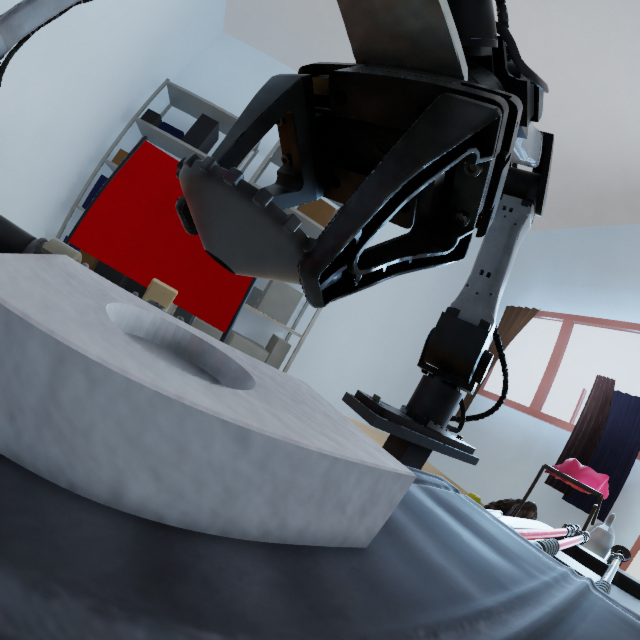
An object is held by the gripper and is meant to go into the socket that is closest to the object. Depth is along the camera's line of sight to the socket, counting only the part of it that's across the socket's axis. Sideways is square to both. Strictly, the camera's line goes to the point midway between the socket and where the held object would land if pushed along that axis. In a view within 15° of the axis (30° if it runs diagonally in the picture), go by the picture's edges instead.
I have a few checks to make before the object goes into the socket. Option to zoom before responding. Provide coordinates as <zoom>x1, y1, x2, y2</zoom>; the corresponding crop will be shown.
<zoom>40, 220, 290, 470</zoom>
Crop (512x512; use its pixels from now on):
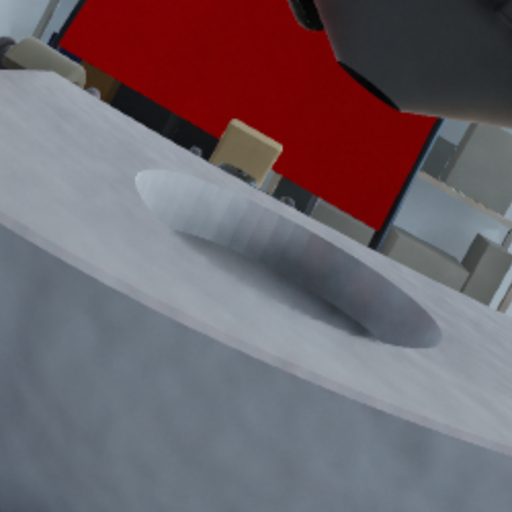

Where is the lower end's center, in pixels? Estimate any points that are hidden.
[368, 86]

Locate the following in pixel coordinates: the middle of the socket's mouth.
[291, 253]

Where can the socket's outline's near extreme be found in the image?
[271, 298]

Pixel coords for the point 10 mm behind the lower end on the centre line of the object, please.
[414, 29]

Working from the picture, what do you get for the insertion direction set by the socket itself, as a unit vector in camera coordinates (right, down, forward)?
[-0.49, 0.87, -0.06]

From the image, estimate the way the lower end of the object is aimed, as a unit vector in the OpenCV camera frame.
[-0.58, 0.80, -0.15]

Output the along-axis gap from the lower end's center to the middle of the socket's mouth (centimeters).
2.47

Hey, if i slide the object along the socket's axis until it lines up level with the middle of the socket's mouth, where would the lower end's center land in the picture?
[281, 246]

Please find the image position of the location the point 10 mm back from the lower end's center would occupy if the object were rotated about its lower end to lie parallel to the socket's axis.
[406, 23]

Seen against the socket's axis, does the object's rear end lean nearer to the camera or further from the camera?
Further

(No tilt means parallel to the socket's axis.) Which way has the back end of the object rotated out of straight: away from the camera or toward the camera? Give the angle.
Away from the camera, 3°

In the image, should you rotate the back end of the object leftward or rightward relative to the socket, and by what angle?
Leftward, 8°
